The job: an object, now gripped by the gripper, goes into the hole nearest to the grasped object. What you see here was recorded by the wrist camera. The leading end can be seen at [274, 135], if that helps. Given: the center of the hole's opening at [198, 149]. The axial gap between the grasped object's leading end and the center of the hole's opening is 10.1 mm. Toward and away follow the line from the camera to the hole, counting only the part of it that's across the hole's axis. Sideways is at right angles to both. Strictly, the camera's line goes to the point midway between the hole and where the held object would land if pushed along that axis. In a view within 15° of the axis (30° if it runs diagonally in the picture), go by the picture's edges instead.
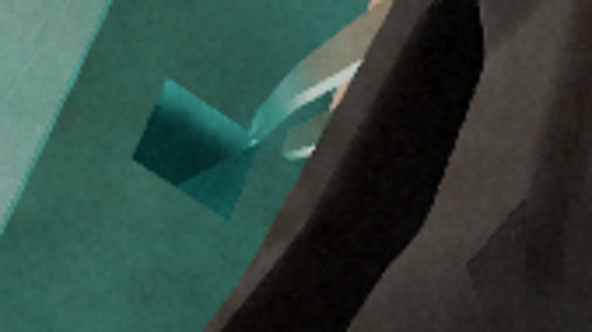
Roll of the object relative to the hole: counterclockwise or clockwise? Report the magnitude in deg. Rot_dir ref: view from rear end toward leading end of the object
Counterclockwise, 4°
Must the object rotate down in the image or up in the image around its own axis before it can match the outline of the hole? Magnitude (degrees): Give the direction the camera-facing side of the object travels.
Up, 4°
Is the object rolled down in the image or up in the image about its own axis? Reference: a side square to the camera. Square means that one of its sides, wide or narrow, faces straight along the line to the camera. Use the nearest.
Down
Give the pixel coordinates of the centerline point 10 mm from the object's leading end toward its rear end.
[340, 95]
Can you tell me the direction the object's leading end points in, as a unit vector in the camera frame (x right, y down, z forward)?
[-0.63, 0.35, 0.69]
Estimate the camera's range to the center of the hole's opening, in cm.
19.8 cm
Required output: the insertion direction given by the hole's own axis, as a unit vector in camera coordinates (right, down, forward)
[-0.67, 0.34, 0.66]
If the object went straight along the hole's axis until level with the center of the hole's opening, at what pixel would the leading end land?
[207, 170]
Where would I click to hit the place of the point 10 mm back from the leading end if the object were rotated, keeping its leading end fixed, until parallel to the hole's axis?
[344, 97]
